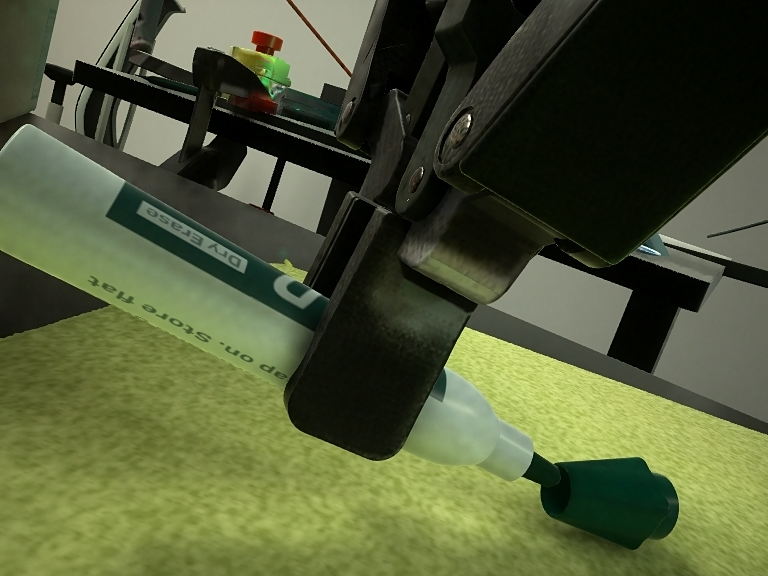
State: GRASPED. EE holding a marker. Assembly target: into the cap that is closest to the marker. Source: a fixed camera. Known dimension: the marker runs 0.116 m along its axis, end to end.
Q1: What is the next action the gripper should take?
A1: Swing the marker's back end 14.5 degrees toward the bottom of the picture and 7.6 degrees away from the viewer, pivoting on its leading end. Move the marker 2.1 mm toward the bottom of the picture and 11.8 mm away from the viewer. Then push it straight in.
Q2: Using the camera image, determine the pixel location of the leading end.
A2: [557, 480]
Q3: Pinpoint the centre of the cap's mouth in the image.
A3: [555, 490]
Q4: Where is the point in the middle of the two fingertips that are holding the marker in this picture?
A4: [333, 406]
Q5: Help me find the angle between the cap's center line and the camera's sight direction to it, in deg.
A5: 54.9 degrees
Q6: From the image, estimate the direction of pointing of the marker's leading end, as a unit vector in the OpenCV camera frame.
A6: [0.79, 0.48, 0.38]
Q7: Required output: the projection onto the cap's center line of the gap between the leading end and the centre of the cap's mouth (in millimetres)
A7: 8.0 mm
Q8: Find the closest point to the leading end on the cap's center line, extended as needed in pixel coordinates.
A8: [525, 485]
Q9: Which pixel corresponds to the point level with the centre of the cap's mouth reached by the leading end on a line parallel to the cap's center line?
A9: [589, 485]
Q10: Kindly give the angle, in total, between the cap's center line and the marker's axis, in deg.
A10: 16.3 degrees
